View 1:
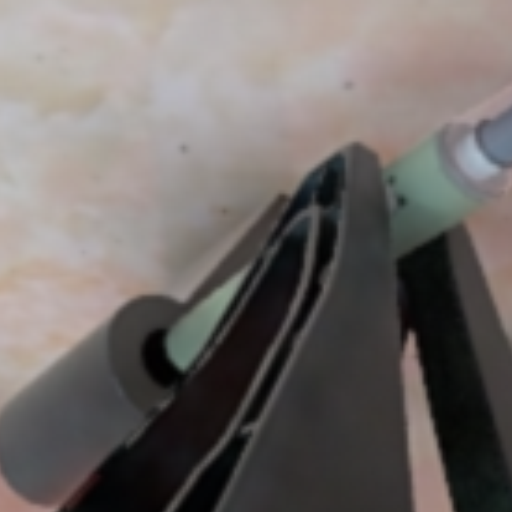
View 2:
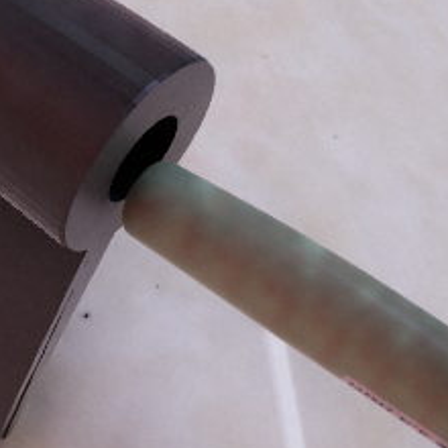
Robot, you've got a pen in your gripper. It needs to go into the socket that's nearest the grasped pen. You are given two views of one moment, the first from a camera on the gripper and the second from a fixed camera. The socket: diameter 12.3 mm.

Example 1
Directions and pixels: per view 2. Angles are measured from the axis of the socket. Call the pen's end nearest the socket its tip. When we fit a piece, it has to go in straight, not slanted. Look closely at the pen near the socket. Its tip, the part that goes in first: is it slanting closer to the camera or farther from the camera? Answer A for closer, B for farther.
B

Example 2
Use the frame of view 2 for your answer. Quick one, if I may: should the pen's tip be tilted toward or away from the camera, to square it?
Toward

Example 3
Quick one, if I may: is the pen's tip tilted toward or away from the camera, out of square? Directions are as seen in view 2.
Away

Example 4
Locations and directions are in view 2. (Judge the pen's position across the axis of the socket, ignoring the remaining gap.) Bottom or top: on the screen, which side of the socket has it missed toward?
bottom

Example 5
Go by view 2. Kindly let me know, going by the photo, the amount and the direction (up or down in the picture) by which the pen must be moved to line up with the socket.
Up, 3.3 mm

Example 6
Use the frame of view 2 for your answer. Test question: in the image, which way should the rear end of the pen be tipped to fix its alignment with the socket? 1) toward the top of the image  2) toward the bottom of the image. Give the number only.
2
